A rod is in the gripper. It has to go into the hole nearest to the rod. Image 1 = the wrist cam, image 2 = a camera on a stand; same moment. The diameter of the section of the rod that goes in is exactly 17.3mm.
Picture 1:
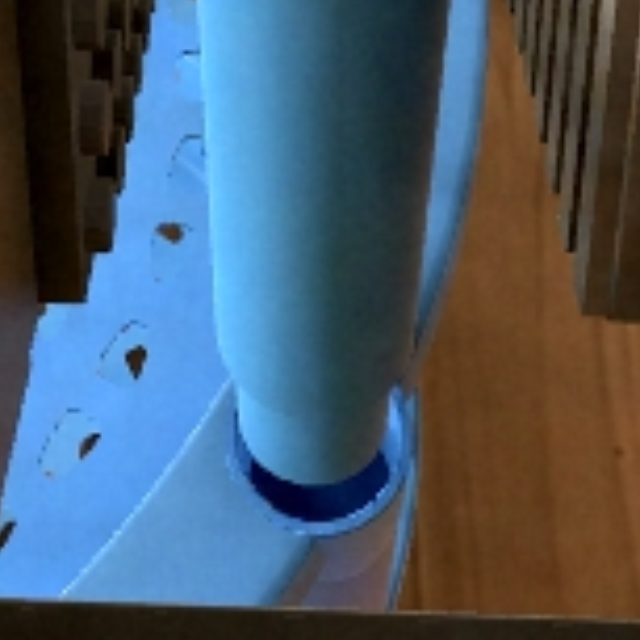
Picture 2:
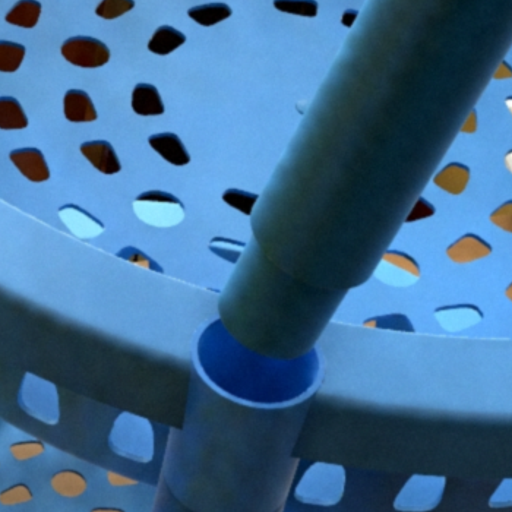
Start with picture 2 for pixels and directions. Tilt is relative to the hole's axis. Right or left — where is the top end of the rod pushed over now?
It is pushed over to the right.

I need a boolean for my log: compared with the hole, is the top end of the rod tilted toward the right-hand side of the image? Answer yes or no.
yes

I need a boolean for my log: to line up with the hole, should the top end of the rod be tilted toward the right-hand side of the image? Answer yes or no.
no

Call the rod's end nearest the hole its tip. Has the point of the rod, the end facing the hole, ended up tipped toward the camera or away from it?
Toward the camera
